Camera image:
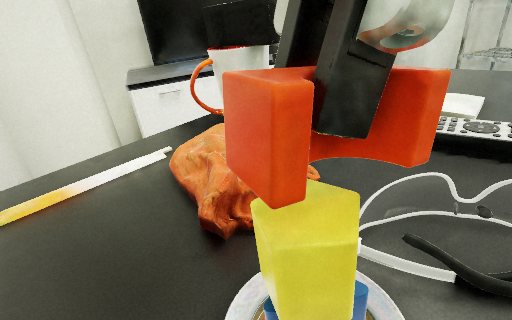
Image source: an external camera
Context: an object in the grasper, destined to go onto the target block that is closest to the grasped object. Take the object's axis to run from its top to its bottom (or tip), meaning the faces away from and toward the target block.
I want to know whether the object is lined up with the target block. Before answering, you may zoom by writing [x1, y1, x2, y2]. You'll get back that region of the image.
[140, 0, 450, 310]
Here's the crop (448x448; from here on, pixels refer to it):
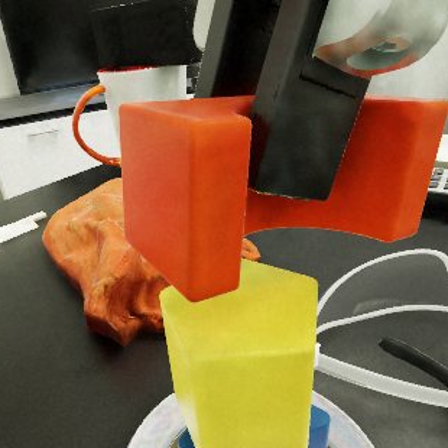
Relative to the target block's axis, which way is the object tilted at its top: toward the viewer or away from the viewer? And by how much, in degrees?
Away, 5.6°
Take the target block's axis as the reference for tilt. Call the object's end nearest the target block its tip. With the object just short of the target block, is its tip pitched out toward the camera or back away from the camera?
Out toward the camera
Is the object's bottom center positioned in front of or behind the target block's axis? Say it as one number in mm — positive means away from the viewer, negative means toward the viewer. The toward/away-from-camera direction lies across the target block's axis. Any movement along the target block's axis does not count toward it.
2.0
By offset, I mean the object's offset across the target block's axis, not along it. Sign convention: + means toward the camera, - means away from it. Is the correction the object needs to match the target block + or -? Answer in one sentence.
The correction is +.
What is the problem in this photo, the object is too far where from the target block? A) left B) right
B
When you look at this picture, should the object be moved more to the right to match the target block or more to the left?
left
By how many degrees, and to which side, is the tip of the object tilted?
5.9° to the left
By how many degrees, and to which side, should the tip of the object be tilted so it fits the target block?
5.9° to the right
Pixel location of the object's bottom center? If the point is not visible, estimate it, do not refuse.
(272, 238)
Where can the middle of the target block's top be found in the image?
(241, 301)
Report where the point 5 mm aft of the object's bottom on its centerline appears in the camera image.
(274, 218)
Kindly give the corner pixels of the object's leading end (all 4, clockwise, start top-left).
(122, 241), (319, 199), (418, 236), (190, 308)
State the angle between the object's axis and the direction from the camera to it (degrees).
66.3°
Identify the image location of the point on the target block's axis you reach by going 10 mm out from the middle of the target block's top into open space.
(239, 266)
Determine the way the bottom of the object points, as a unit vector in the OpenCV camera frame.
[0.00, 0.92, 0.40]
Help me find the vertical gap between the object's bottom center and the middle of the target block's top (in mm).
16.1 mm
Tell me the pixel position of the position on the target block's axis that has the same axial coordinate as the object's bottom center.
(238, 243)
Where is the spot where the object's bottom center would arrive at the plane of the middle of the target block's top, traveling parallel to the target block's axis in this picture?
(272, 296)
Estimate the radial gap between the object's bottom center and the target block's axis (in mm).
7.8 mm
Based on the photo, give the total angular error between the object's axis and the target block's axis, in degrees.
8.1°
